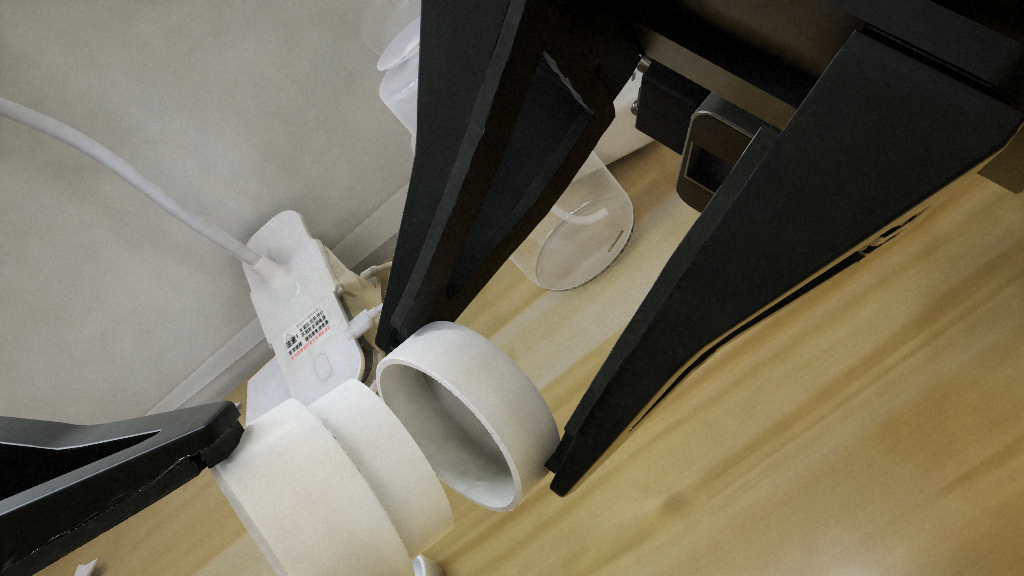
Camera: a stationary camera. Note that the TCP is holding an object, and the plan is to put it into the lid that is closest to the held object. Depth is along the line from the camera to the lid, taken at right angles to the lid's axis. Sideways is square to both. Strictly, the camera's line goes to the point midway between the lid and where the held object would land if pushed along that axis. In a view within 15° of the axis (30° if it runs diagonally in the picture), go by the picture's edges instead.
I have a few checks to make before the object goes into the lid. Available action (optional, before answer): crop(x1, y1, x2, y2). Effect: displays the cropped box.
crop(230, 186, 620, 576)
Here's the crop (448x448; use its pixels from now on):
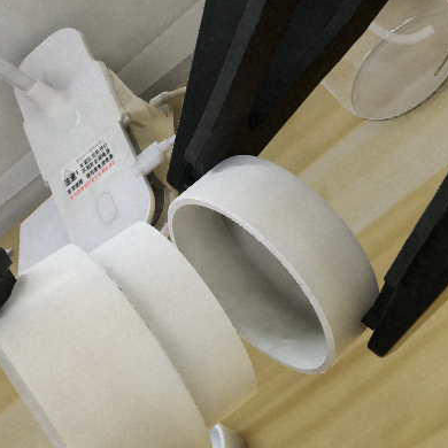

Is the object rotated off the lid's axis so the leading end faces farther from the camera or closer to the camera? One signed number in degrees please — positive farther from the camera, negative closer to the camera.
-6

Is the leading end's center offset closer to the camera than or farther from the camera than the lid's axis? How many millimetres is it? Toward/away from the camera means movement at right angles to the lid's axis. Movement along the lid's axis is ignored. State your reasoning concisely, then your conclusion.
Leading end at x=193, y=308, lid at x=246, y=288
Gap along the axis ≈ 8.8 mm
Pushed straight in, it lands at x=236, y=268
Its miss has a component of 6.7 px closer to the camera
Scale that way ≈ 2.56 px/mm
Offset = 6.7 / 2.56 = 2.6 mm
Answer: 2.6 mm closer

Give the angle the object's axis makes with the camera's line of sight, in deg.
78

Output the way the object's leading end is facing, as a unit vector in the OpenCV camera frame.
[0.75, -0.49, 0.43]
